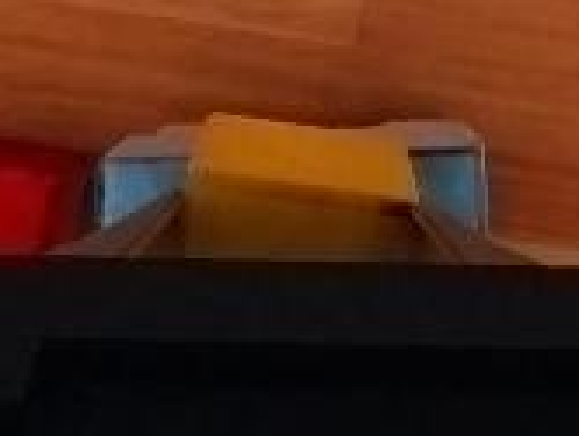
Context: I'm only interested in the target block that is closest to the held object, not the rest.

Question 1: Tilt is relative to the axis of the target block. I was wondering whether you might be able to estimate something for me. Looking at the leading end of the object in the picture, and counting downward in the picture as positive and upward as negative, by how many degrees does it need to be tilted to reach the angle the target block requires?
+8°
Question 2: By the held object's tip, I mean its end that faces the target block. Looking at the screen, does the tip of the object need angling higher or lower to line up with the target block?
Lower
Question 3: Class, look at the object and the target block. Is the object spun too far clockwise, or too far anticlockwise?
clockwise
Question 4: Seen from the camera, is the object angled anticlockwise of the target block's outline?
No
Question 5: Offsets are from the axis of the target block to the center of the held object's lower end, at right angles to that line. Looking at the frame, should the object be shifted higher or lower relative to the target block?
Lower
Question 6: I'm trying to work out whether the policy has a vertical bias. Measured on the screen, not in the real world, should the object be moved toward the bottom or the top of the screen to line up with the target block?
Bottom
